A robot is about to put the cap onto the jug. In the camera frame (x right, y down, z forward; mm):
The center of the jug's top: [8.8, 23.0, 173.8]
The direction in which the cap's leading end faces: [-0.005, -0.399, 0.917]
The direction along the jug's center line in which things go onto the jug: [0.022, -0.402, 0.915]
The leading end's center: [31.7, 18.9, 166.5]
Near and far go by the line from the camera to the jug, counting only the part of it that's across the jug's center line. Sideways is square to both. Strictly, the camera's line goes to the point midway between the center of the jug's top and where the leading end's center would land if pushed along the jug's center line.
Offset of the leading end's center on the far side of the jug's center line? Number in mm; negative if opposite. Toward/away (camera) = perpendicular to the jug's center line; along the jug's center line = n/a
-2.3

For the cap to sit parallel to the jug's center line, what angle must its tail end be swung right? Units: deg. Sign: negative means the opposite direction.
-2

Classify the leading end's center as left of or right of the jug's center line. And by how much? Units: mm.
right, 23.9 mm
